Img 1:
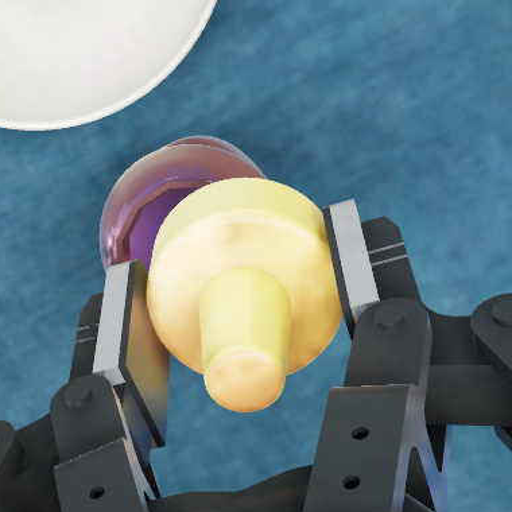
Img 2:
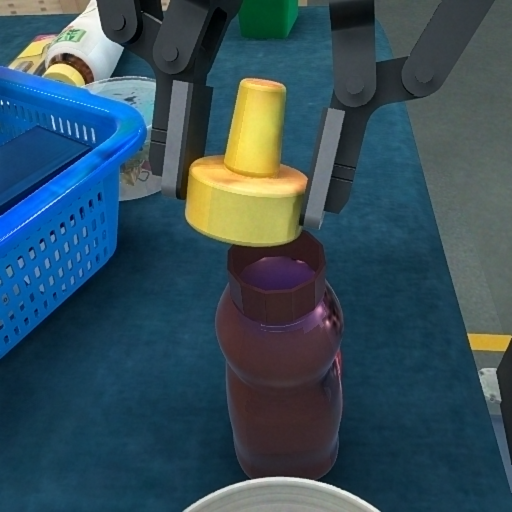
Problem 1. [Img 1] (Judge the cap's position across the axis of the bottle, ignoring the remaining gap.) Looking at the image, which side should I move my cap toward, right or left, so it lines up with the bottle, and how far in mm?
Left, 13 mm
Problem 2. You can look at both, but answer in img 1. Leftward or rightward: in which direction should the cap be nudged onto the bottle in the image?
Leftward
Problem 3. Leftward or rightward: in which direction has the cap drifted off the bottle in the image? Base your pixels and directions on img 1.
Rightward
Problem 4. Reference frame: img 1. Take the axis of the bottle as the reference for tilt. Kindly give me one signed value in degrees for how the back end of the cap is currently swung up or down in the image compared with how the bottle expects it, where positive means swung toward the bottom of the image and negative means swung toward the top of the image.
+23°
